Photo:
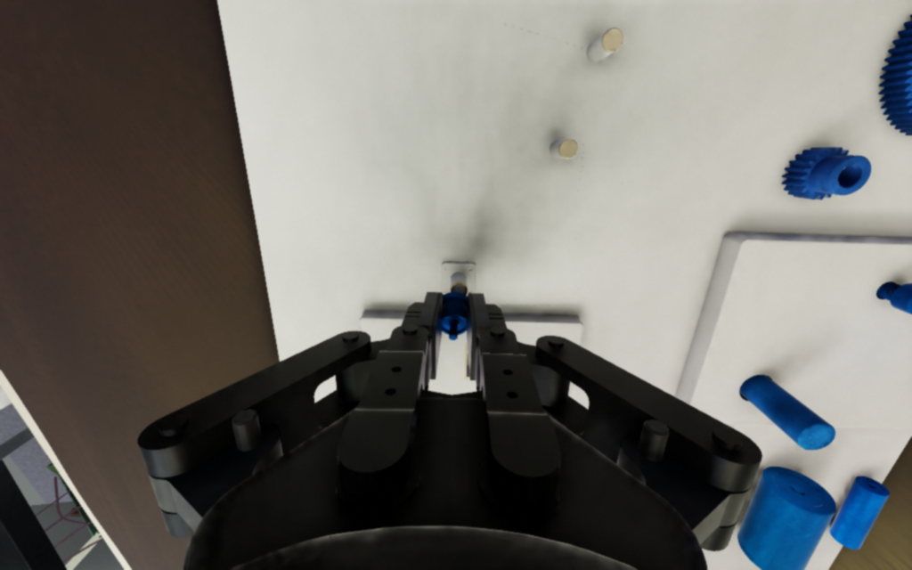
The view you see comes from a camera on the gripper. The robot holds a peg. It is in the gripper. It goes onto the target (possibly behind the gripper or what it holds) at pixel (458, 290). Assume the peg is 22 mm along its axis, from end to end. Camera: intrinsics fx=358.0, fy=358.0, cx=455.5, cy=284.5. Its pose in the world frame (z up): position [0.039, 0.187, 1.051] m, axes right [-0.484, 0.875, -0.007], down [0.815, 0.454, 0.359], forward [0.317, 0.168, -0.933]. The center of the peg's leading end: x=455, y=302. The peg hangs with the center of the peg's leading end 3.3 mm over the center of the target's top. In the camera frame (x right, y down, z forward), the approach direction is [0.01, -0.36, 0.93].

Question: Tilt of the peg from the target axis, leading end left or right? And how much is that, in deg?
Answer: 1° right
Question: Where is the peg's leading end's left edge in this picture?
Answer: x=440, y=301
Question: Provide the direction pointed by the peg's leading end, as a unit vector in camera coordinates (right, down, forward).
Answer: [0.03, -0.66, 0.75]
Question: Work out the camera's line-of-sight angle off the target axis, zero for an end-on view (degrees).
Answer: 22
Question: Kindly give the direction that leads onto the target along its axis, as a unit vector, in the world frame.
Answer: [0.00, 0.00, -1.00]
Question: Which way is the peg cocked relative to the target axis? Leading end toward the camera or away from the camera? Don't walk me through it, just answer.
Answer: Toward
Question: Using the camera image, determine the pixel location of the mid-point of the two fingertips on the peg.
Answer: x=454, y=319
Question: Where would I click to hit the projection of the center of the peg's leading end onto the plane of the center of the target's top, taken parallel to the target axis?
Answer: x=455, y=299
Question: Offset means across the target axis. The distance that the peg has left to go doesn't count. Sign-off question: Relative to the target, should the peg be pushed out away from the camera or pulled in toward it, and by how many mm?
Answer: In toward the camera, 4.4 mm
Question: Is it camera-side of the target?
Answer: No.
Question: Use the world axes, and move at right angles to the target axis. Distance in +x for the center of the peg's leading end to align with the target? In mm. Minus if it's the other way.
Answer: -4.7
